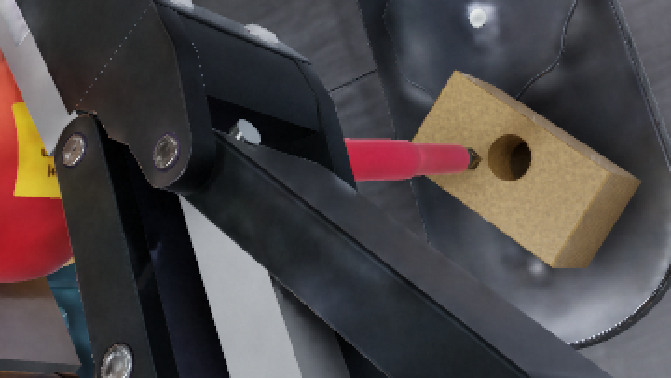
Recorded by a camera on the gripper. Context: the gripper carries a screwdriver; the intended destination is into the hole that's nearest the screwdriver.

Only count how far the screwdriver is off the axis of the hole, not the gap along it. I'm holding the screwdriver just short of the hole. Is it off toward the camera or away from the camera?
It's off away from the camera.
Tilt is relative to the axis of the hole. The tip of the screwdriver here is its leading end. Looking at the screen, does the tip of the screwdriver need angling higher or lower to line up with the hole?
Lower
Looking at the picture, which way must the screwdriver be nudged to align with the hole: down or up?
Up
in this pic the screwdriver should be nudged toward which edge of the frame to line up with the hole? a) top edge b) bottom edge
a
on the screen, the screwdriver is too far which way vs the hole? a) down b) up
a
